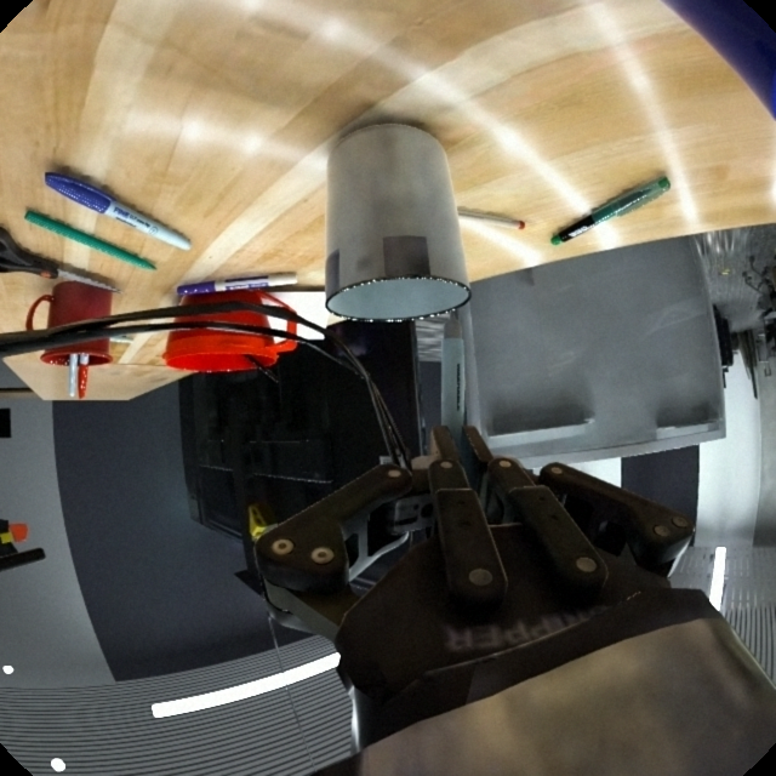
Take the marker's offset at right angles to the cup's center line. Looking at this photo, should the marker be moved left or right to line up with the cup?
It should be moved left.
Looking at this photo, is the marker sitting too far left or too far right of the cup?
It's sitting too far right.
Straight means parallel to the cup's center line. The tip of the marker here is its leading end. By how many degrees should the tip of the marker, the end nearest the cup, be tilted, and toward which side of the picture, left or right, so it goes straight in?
4.7° to the left
